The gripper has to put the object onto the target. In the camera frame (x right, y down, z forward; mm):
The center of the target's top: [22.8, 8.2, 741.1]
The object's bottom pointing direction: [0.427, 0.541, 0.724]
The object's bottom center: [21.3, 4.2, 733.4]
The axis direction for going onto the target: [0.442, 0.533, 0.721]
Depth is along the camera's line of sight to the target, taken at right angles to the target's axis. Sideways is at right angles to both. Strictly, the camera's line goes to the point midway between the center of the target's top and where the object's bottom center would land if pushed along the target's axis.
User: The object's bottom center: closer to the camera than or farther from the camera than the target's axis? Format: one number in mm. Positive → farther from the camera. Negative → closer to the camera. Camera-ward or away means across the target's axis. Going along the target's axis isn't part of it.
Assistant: -2
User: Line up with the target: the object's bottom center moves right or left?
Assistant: left
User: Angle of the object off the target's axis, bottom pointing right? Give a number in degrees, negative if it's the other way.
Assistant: -1
